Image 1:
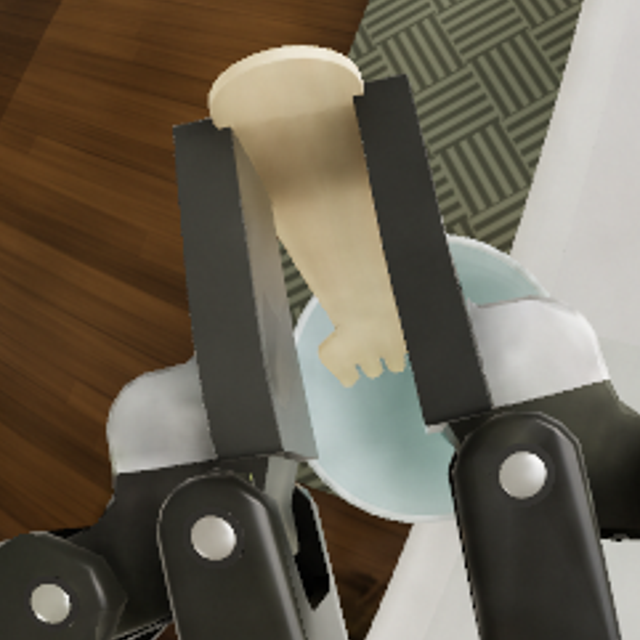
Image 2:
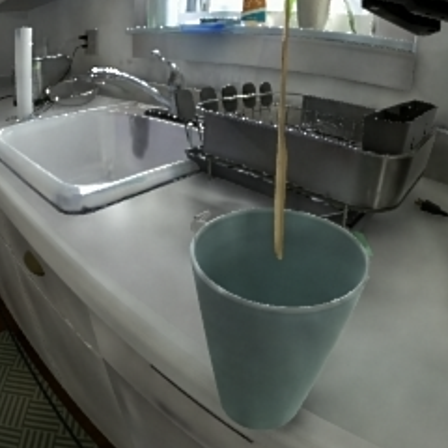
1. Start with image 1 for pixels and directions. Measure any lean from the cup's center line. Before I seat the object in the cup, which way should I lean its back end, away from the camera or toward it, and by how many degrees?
Away from the camera, by 10 degrees.
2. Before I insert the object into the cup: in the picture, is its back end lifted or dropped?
Lifted
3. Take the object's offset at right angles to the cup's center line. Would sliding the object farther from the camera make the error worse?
Yes
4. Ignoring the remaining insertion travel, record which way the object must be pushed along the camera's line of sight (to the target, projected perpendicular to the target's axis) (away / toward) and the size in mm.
Toward, 8.7 mm
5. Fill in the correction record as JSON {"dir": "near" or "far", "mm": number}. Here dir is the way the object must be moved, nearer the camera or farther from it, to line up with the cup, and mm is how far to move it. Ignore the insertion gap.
{"dir": "near", "mm": 8.7}
